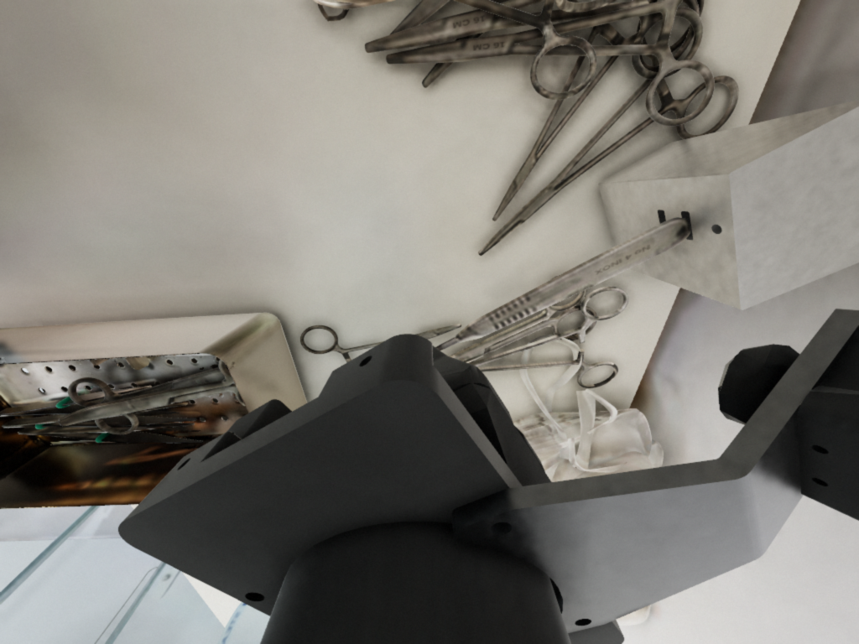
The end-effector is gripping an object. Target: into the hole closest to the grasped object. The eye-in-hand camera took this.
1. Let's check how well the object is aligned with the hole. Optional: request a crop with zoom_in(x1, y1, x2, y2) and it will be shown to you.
zoom_in(580, 160, 720, 300)
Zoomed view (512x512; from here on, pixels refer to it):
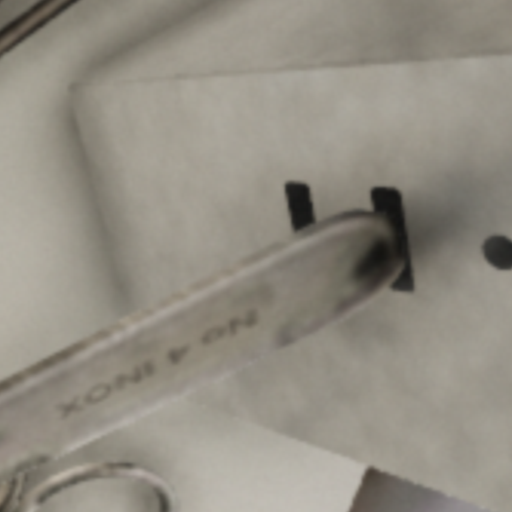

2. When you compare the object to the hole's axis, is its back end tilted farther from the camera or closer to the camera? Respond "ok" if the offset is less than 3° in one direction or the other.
farther

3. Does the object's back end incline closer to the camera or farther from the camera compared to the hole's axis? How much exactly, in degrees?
farther, 4°

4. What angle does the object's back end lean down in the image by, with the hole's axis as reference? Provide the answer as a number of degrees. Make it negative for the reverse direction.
0

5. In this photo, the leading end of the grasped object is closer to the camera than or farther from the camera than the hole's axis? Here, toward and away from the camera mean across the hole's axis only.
closer
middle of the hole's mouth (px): x=392, y=240
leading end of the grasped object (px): x=395, y=238
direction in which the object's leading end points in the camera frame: [0.85, -0.45, -0.29]
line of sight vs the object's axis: 61°
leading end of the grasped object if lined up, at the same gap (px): x=381, y=245
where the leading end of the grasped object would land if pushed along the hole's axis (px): x=406, y=232
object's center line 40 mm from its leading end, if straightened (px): x=45, y=410
